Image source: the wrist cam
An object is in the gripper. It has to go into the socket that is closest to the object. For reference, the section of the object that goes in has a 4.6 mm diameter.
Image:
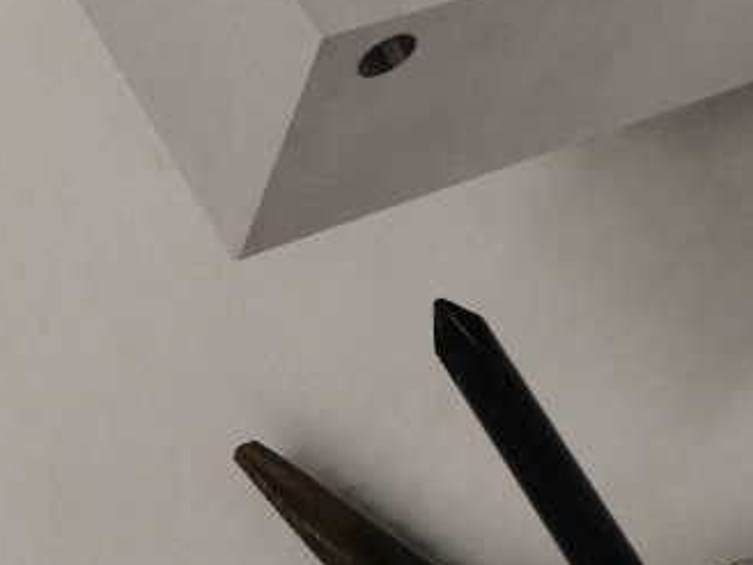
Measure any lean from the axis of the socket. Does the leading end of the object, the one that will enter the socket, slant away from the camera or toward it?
away
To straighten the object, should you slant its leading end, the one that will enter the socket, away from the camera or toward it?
toward
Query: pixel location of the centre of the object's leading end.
[438, 301]
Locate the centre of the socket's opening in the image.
[387, 55]
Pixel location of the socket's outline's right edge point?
[416, 38]
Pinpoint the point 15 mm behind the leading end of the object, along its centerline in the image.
[529, 444]
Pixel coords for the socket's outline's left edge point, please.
[358, 73]
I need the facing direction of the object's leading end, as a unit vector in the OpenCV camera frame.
[-0.50, -0.73, 0.46]
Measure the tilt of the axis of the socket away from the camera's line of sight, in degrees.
65 deg
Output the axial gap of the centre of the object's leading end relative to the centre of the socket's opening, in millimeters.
19.8 mm
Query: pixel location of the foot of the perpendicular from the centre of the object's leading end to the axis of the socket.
[513, 256]
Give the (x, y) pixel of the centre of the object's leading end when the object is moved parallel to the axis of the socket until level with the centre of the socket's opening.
[312, 99]
